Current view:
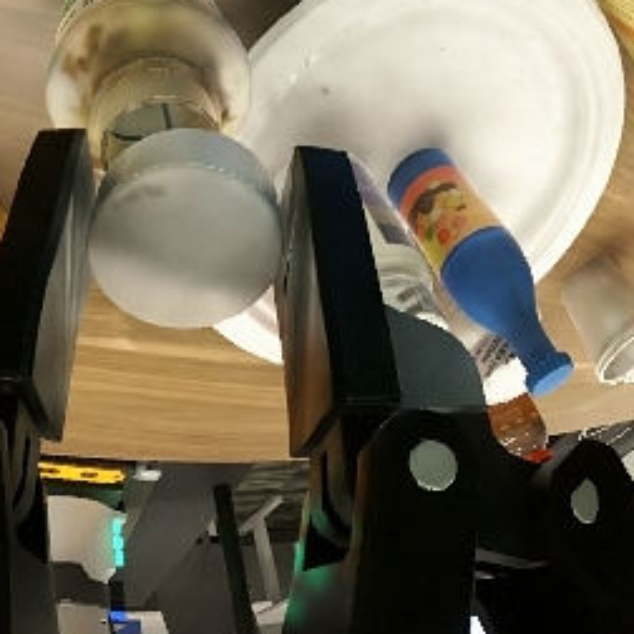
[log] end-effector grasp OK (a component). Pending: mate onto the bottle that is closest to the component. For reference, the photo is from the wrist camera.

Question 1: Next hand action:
Tilt the component's tail end 8° right and 10° away from the camera, pivoting on its leading end. Move the component 1.9 mm left and 1.1 mm toward the camera. Then push it straight on.

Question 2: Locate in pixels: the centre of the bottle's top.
(161, 152)

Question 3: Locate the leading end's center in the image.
(186, 213)

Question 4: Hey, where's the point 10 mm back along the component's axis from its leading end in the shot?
(185, 250)

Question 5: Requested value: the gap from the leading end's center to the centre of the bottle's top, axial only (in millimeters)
15.9 mm

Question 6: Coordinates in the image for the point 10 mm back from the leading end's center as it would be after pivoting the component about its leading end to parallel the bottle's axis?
(197, 258)

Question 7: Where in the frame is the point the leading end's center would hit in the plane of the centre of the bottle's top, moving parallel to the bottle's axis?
(173, 155)
